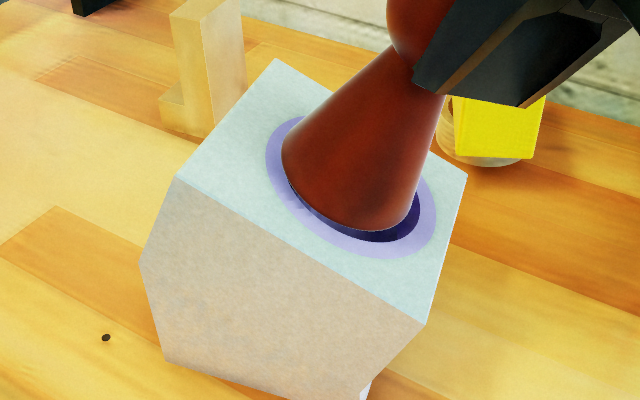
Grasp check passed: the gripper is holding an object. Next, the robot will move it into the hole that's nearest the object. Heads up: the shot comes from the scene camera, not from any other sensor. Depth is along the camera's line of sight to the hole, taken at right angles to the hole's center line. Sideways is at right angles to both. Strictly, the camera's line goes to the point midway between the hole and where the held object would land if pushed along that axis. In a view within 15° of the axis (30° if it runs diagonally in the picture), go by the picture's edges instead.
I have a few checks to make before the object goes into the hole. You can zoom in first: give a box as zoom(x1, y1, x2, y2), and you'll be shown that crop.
zoom(230, 10, 480, 260)
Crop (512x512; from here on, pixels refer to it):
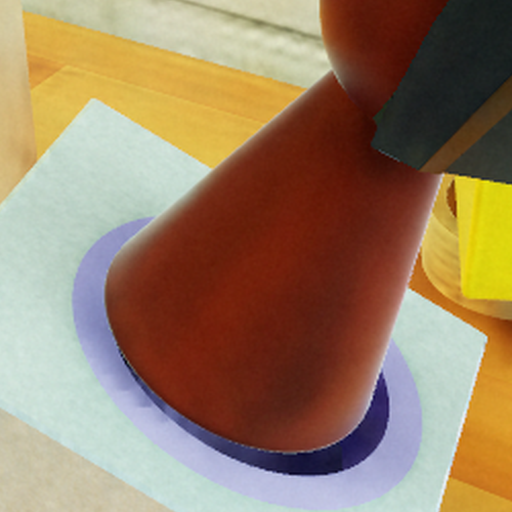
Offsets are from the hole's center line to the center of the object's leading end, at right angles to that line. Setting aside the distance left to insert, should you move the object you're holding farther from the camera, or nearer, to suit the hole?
Farther
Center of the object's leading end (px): (237, 338)
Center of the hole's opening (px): (253, 351)
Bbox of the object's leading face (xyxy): [101, 232, 366, 457]
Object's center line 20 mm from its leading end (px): (308, 232)
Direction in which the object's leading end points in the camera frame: [-0.41, 0.63, 0.66]
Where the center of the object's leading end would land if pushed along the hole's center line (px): (230, 349)
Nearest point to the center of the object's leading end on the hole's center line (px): (260, 341)
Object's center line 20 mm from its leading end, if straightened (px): (308, 230)
